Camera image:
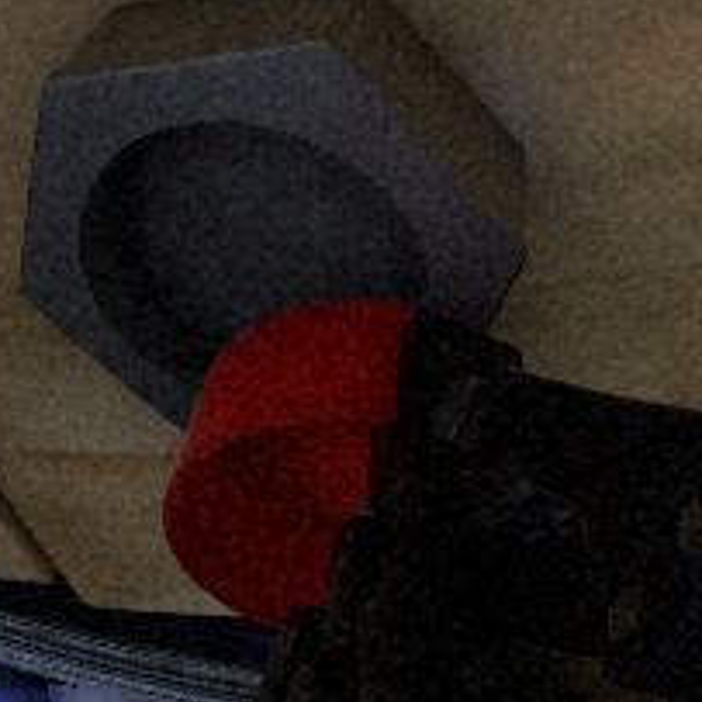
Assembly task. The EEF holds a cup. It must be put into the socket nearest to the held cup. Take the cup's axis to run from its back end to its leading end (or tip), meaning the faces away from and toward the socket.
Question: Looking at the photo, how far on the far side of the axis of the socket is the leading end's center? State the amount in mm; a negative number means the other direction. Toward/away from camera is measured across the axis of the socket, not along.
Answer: 25.6
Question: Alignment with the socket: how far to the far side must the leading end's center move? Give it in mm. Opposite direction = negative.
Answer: -25.6
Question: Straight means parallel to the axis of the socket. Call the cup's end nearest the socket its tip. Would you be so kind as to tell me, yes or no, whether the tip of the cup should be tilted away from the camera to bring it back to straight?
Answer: No
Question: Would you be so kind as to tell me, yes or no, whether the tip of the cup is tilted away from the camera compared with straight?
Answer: Yes
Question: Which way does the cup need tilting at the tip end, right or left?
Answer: Right
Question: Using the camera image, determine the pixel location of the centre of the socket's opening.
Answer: (247, 281)
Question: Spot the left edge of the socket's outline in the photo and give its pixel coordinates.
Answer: (77, 228)
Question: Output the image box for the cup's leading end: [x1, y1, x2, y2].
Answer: [205, 293, 531, 519]
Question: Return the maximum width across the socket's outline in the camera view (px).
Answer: 365
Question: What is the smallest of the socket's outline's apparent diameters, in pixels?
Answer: 271
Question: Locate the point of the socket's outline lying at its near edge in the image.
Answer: (279, 130)
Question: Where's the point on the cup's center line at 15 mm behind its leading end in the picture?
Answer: (364, 472)
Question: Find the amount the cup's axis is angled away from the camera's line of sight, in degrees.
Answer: 45.8
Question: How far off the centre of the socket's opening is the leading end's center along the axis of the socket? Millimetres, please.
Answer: 4.2 mm
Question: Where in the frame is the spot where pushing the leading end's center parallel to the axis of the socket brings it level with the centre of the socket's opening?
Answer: (370, 406)
